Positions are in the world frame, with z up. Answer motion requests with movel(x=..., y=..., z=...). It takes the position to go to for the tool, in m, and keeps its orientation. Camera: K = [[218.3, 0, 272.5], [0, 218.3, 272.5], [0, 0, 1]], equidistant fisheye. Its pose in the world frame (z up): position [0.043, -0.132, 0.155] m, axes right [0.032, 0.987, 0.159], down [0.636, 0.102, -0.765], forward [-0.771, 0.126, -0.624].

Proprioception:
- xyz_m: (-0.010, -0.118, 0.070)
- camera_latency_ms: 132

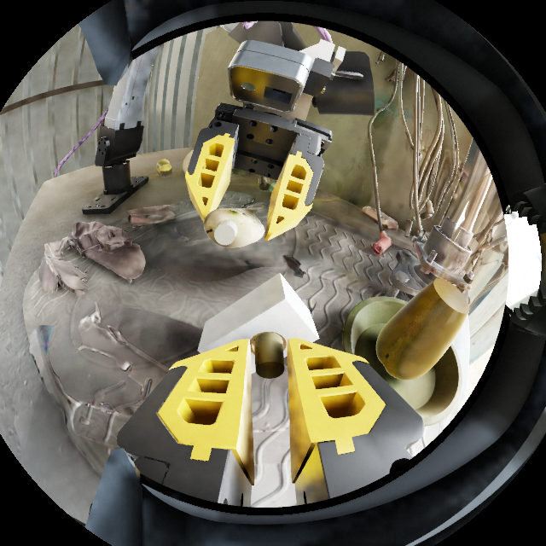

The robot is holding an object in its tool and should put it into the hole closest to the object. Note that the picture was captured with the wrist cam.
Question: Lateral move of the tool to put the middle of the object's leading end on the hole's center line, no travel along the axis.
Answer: movel(x=-0.008, y=-0.117, z=0.064)

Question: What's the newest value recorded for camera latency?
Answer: 132 ms
